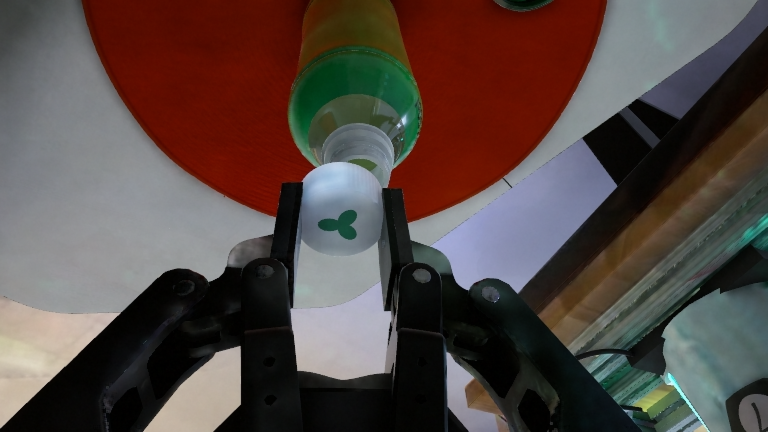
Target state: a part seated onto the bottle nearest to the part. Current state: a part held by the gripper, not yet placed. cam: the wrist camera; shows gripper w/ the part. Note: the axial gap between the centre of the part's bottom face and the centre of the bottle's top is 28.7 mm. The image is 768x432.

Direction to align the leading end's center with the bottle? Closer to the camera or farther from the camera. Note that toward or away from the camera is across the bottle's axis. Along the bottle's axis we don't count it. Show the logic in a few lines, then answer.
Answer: Leading end at (340, 196), bottle at (359, 180)
Gap along the axis ≈ 28.7 mm
Pushed straight on, it lands at (340, 154)
Its miss has a component of 25.7 px closer to the camera
Scale that way ≈ 2.05 px/mm
Offset = 25.7 / 2.05 = 12.5 mm
=> Farther
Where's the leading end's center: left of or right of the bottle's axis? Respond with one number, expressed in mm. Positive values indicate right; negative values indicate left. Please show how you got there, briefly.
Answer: Leading end at (340, 196), bottle at (359, 180)
Gap along the axis ≈ 28.7 mm
Pushed straight on, it lands at (340, 154)
Its miss has a component of 18.2 px left
Scale that way ≈ 2.43 px/mm
Offset = 18.2 / 2.43 = 7.5 mm
=> -7.5
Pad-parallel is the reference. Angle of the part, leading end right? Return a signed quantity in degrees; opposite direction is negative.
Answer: 0
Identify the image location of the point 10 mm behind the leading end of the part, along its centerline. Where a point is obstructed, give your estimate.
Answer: (340, 213)
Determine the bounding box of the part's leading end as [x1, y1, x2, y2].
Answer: [297, 160, 382, 229]
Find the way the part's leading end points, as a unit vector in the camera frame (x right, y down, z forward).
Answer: [-0.07, -0.61, 0.79]
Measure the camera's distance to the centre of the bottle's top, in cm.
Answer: 21.4 cm
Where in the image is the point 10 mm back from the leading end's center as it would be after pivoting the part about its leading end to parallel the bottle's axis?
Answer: (340, 213)
